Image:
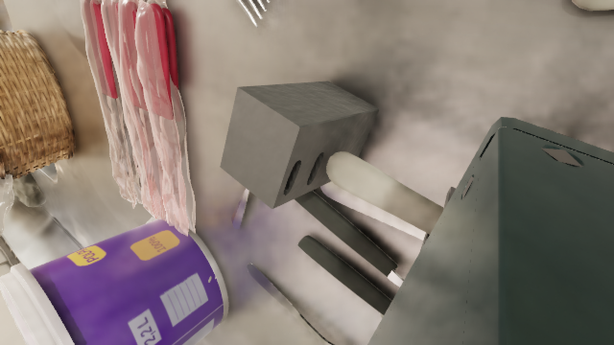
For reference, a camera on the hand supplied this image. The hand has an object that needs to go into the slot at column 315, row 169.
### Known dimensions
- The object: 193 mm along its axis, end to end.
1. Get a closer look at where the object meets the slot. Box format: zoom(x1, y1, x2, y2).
zoom(290, 100, 500, 310)
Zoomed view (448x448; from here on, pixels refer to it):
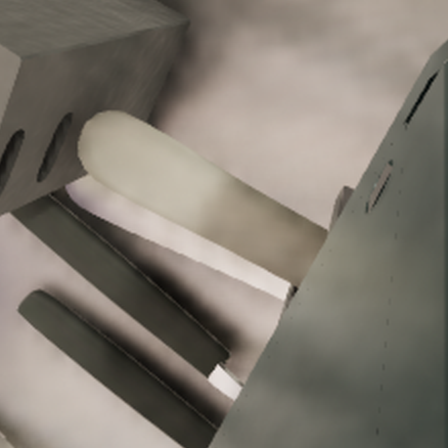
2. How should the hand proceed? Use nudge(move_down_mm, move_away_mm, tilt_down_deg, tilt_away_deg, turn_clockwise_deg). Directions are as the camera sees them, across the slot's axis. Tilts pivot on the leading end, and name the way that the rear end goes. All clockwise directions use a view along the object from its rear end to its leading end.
nudge(7.1, -1.4, 4, -1, 0)
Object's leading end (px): (82, 131)
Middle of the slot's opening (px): (54, 148)
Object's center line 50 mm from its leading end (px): (270, 236)
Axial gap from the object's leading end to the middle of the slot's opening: 3.0 mm
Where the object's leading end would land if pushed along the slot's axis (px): (72, 125)
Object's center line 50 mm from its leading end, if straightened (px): (260, 251)
